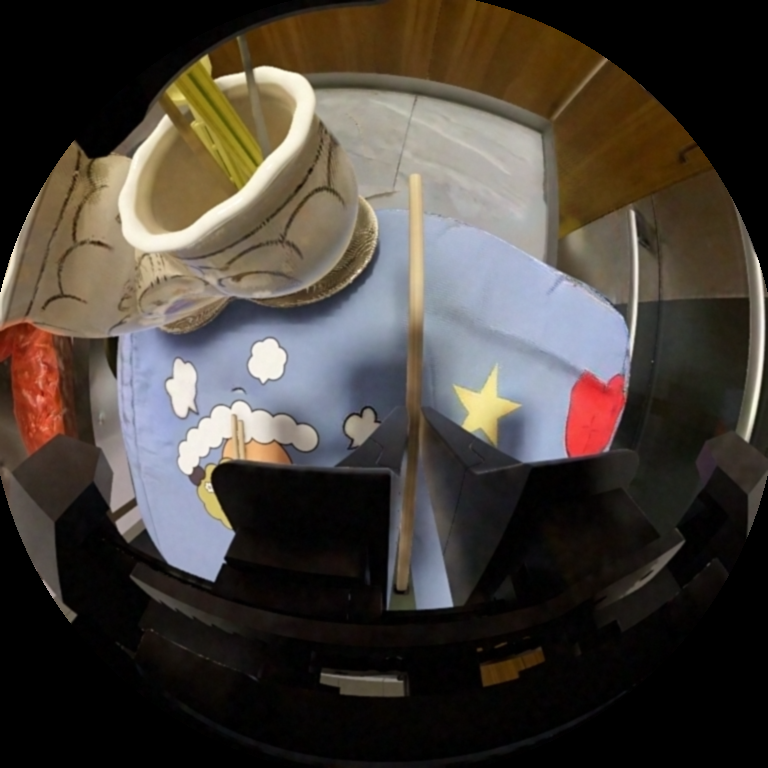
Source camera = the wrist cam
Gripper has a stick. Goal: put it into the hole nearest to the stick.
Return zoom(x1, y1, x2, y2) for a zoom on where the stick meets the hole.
zoom(350, 530, 450, 630)
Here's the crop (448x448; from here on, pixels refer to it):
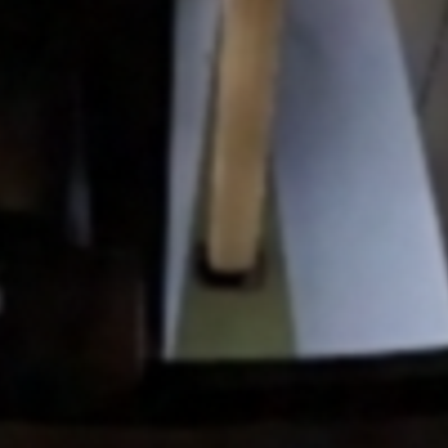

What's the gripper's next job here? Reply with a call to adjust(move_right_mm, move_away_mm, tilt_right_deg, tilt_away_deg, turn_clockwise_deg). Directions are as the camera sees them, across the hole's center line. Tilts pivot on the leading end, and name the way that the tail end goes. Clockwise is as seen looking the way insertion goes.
adjust(0.0, -0.7, 4, 9, 0)
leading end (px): (231, 256)
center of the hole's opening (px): (229, 265)
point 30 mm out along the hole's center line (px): (263, 134)
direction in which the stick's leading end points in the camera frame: [0.00, 0.96, 0.29]
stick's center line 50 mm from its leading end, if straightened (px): (292, 14)
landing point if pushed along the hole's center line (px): (230, 261)
